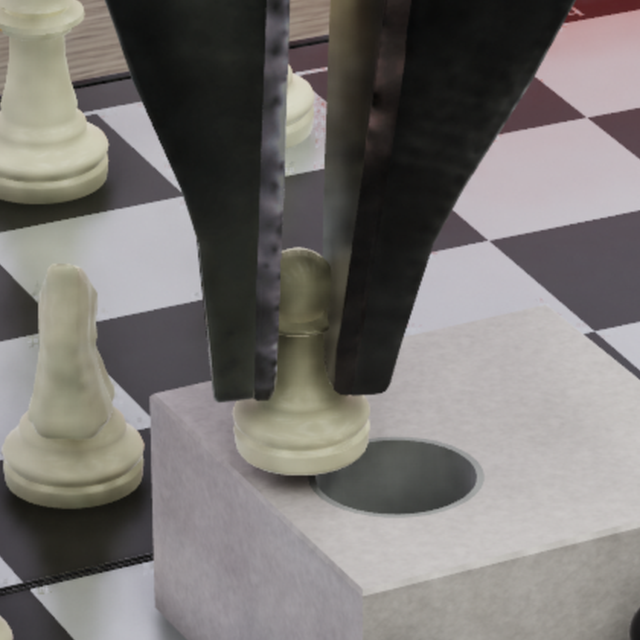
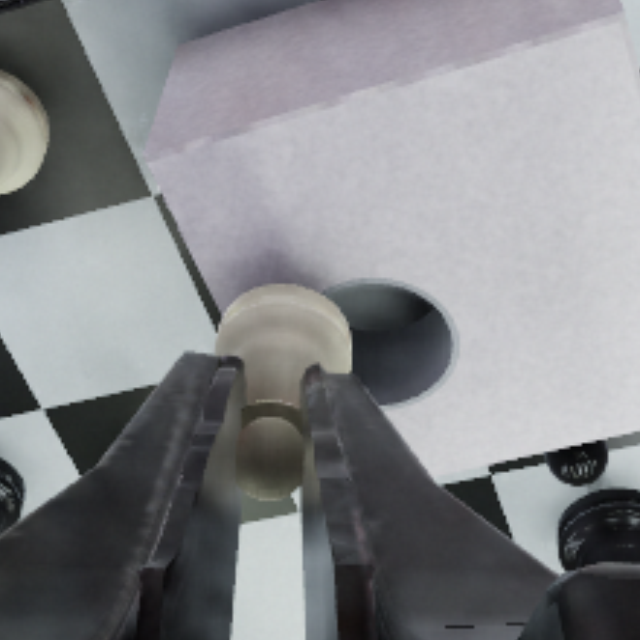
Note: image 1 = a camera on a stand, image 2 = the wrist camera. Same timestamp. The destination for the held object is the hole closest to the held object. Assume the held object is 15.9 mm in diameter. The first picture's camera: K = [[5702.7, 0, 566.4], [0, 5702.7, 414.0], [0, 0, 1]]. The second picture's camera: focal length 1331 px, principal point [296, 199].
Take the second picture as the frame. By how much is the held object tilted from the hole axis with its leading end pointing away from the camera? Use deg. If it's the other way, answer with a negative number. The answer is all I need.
-1
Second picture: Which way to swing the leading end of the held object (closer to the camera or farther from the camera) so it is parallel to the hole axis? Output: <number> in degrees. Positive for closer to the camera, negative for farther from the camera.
-1
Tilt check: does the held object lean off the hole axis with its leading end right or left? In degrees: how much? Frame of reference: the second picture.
right, 1 deg
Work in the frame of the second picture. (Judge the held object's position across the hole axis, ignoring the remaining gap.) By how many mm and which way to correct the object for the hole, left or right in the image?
10.7 mm right
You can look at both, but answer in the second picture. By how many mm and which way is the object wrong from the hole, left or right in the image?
10.7 mm left
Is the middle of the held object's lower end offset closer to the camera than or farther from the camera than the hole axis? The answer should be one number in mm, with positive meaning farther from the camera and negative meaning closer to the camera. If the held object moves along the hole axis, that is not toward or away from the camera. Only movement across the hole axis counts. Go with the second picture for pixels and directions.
-3.3
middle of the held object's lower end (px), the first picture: [302, 445]
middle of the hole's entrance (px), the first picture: [396, 476]
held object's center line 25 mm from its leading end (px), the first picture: [297, 251]
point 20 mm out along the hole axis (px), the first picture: [396, 321]
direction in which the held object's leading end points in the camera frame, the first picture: [0.00, 0.88, 0.47]
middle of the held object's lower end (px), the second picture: [285, 334]
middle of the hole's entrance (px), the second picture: [374, 346]
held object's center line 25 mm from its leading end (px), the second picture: [265, 488]
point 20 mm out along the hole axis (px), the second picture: [372, 462]
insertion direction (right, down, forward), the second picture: [0.06, -0.53, 0.85]
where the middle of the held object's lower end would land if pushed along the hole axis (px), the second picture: [287, 319]
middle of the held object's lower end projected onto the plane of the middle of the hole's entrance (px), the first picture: [302, 467]
